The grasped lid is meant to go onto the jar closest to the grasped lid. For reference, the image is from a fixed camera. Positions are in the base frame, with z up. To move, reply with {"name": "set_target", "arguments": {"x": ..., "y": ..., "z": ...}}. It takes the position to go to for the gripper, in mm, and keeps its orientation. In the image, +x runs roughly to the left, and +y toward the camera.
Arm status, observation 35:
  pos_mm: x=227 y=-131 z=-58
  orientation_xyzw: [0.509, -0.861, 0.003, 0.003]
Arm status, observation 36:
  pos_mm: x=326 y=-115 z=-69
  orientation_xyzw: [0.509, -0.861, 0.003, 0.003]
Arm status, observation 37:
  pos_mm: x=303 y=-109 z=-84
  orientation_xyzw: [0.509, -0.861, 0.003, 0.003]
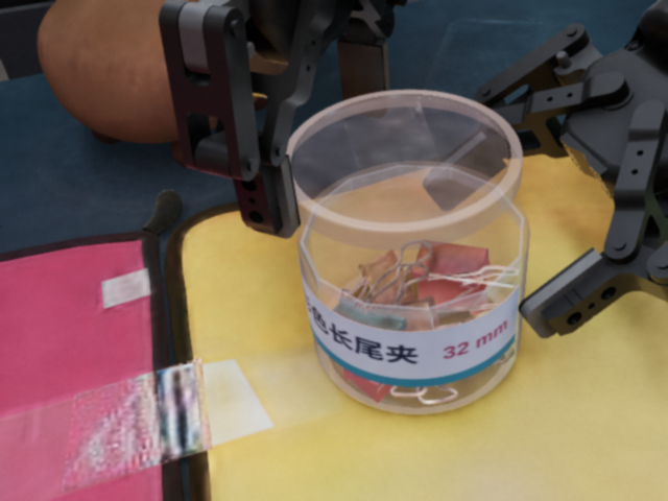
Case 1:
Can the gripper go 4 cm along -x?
{"name": "set_target", "arguments": {"x": 263, "y": -109, "z": -84}}
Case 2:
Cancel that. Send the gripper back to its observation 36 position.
{"name": "set_target", "arguments": {"x": 326, "y": -115, "z": -69}}
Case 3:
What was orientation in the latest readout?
[0.509, -0.861, 0.003, 0.003]
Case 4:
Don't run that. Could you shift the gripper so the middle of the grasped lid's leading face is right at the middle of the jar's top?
{"name": "set_target", "arguments": {"x": 301, "y": -85, "z": -97}}
